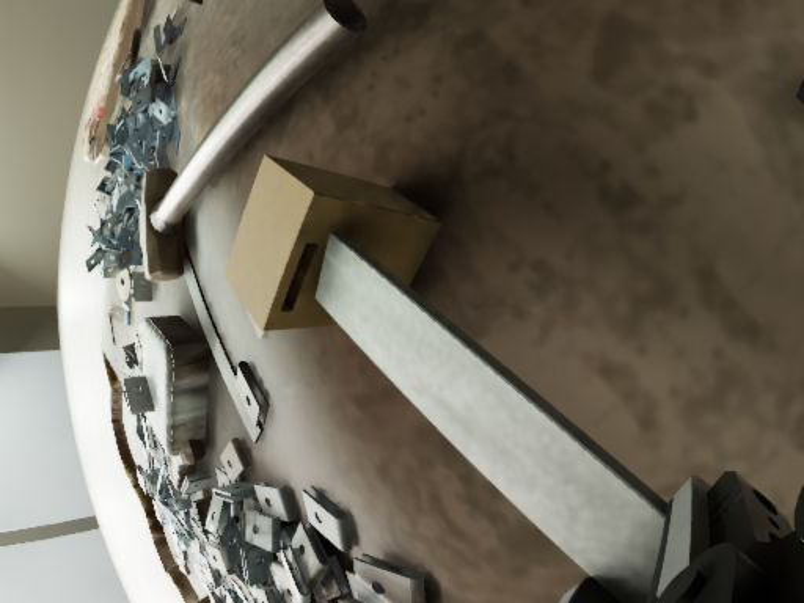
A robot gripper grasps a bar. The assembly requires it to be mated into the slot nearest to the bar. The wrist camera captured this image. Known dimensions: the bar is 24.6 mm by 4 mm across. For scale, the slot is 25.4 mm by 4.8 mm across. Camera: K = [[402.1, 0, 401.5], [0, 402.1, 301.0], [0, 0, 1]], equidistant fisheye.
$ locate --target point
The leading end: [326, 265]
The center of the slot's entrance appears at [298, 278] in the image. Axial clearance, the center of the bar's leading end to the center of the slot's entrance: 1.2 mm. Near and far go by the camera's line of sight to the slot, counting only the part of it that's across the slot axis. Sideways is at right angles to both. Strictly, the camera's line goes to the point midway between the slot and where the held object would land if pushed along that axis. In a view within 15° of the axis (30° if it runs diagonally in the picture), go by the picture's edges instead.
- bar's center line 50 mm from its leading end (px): [429, 363]
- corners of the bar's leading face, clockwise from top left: [329, 230], [340, 229], [324, 297], [314, 298]
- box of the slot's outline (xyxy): [280, 242, 318, 311]
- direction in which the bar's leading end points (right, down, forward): [-0.61, -0.53, 0.58]
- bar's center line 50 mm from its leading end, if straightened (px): [434, 367]
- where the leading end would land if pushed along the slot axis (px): [324, 263]
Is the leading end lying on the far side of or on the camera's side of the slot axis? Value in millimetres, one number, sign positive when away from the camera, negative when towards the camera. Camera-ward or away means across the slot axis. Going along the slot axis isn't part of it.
3
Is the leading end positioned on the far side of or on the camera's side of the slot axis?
far side
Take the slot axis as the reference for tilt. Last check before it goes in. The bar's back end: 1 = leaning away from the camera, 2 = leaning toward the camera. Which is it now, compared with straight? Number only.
2
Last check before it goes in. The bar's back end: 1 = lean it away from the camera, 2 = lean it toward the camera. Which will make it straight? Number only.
1
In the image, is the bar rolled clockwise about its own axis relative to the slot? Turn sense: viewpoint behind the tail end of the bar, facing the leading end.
no
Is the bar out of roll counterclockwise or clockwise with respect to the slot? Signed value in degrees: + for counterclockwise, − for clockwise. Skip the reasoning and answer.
10
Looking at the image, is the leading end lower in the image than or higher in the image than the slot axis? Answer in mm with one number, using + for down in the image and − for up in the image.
-9
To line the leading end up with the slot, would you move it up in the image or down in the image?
down
